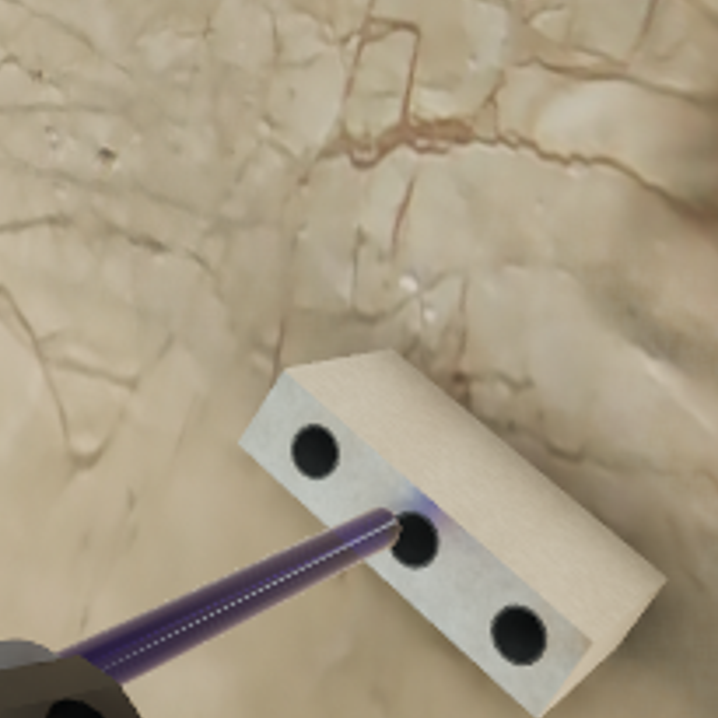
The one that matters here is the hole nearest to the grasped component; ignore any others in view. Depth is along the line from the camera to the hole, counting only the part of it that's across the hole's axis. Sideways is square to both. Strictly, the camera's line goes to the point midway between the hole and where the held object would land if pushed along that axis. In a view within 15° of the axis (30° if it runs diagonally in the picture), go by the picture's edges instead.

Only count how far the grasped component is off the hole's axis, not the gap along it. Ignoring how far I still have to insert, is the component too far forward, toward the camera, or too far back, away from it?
It's too far back.
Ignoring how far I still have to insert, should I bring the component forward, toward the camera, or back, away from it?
I should bring it forward.
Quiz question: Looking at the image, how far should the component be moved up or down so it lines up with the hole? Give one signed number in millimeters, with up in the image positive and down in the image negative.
-3.6 mm
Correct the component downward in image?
Yes
